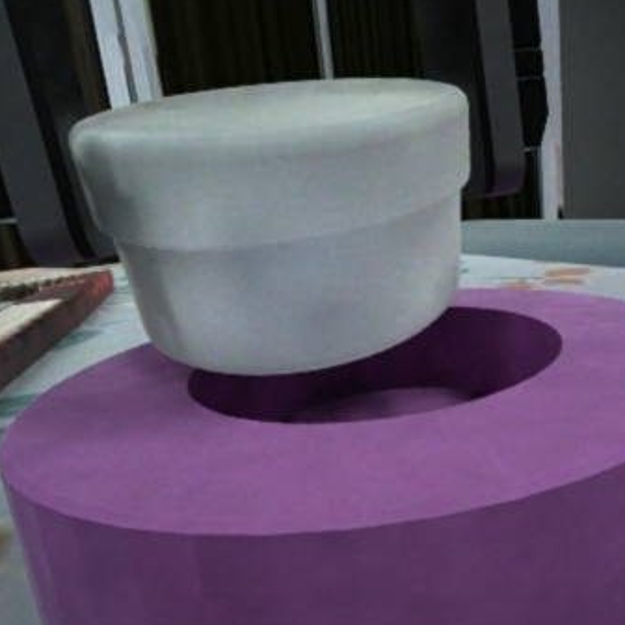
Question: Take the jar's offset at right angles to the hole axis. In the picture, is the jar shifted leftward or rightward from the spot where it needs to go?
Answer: It's shifted leftward.
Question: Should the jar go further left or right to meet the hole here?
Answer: right
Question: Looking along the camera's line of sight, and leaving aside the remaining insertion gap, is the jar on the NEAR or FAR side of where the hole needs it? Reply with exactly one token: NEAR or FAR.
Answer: FAR
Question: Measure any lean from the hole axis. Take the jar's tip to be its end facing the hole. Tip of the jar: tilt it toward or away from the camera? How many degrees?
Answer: Toward, 15°
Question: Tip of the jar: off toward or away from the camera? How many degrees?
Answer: Away, 15°
